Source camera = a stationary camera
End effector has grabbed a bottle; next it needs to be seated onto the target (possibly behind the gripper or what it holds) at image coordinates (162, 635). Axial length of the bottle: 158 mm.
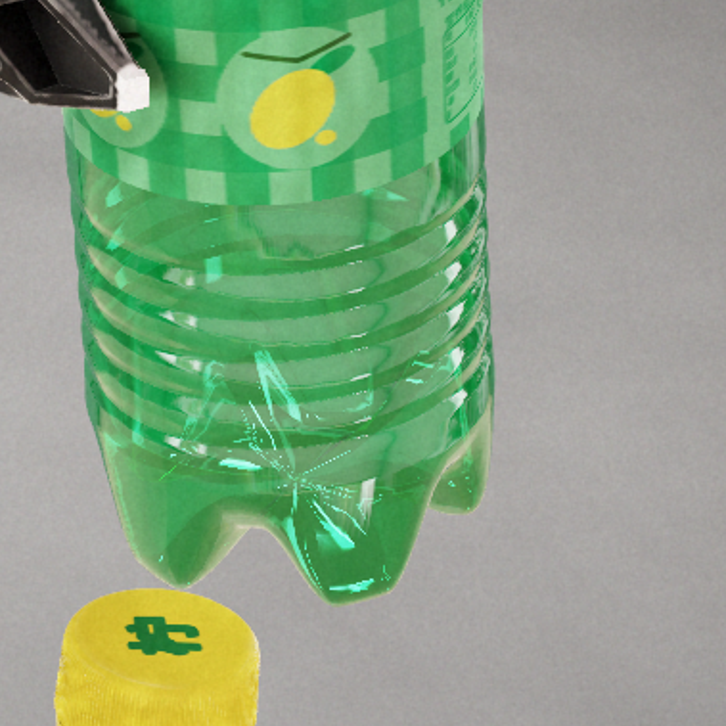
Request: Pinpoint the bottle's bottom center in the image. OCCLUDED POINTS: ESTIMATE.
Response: [298, 511]
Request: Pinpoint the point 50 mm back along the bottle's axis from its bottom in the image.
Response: [278, 217]
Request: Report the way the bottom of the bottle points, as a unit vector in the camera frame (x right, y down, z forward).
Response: [0.07, 0.83, 0.55]
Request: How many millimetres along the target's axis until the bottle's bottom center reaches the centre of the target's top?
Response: 21.7 mm
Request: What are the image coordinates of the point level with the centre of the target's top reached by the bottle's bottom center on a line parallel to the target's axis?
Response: [283, 636]
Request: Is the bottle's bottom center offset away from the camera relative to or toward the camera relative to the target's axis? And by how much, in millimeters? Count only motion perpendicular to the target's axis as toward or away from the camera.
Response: Away, 3.3 mm
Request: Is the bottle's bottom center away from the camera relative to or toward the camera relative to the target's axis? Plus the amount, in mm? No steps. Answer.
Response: Away, 3.3 mm
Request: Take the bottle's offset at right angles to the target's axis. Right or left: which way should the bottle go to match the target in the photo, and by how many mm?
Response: Left, 17.7 mm
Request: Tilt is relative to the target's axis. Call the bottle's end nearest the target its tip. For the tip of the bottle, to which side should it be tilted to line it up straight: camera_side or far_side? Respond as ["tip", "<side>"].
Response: ["tip", "camera_side"]
